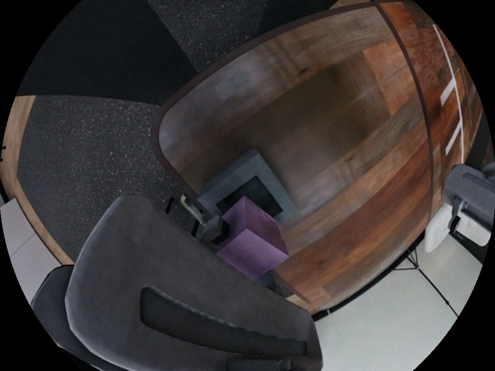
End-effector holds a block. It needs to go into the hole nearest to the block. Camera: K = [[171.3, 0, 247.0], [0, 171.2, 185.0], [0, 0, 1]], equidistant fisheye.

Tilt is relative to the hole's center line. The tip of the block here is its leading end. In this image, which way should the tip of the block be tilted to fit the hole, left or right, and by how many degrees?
Left, 3 degrees
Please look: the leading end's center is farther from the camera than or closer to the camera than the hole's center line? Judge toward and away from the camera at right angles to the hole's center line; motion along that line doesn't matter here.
Farther
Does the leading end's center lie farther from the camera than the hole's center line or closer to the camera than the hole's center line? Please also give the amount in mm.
15.4 mm farther
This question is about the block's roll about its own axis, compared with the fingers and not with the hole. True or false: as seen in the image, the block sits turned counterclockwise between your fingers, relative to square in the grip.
True
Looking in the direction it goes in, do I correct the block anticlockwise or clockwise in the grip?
clockwise
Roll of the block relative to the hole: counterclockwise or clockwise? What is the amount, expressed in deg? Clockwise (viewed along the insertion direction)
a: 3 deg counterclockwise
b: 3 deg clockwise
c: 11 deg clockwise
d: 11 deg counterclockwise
d
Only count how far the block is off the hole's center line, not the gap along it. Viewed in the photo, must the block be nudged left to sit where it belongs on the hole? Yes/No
No
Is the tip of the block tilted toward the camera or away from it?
toward
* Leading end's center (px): [245, 224]
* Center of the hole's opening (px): [250, 208]
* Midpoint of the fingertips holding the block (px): [241, 242]
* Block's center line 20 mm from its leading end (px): [246, 237]
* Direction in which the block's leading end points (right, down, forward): [-0.05, -0.42, 0.91]
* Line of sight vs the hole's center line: 29 deg
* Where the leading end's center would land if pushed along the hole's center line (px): [244, 222]
